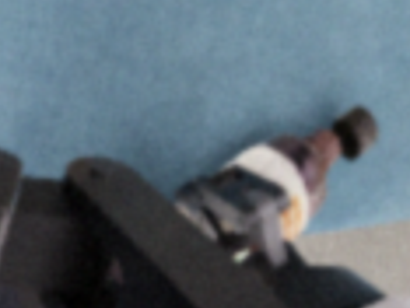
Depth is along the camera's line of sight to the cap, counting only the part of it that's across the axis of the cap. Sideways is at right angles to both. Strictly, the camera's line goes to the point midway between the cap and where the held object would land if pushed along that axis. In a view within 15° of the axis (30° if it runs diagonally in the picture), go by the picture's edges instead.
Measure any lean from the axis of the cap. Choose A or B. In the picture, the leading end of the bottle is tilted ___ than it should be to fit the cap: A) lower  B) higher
B
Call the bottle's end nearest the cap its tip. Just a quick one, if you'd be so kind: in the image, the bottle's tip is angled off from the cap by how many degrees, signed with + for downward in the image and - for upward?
-5°
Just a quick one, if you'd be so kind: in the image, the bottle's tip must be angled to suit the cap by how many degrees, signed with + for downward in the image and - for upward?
+5°
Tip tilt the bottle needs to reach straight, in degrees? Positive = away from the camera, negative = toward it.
-8°
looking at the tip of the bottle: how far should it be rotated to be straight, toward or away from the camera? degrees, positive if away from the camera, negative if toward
-8°
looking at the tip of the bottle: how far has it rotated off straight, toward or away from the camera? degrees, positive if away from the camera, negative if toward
+8°
